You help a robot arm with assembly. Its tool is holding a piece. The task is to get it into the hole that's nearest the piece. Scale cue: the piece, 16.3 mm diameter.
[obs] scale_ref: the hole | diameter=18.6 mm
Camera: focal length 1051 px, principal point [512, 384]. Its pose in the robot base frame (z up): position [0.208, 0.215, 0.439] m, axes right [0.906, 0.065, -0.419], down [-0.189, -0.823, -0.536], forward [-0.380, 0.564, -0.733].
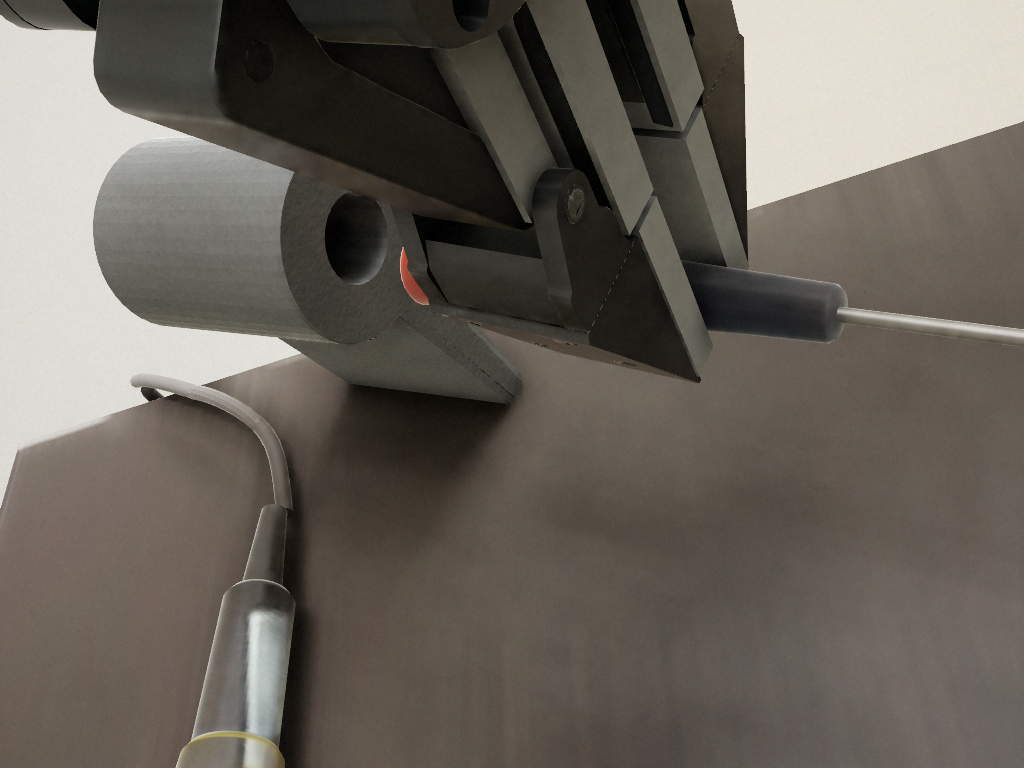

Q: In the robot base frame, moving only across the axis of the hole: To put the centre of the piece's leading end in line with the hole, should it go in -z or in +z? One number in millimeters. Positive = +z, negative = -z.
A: 2.1
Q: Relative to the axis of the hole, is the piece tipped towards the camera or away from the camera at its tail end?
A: Towards
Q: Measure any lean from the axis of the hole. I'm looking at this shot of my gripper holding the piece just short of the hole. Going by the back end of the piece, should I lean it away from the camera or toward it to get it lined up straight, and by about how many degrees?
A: Away from the camera, 2°
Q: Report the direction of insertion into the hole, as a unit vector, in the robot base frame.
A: [-0.94, 0.33, 0.00]
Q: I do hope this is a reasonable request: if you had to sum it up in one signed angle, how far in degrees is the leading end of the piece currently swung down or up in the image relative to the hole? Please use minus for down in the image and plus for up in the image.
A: +4°
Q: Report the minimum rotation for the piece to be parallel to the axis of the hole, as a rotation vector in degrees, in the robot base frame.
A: [0, 0, 4]
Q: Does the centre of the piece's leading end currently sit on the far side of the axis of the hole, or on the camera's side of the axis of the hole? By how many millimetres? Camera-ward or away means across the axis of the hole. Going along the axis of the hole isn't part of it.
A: 0.5 mm to the camera's side
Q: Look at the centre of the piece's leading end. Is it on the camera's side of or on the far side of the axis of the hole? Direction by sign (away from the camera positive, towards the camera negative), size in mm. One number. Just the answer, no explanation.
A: -0.5
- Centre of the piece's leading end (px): [427, 261]
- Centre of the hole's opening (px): [357, 238]
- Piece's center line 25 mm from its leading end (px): [534, 275]
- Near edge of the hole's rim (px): [324, 236]
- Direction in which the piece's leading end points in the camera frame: [-0.80, -0.16, 0.57]
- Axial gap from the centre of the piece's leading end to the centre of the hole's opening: 18.2 mm
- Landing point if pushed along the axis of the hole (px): [355, 258]
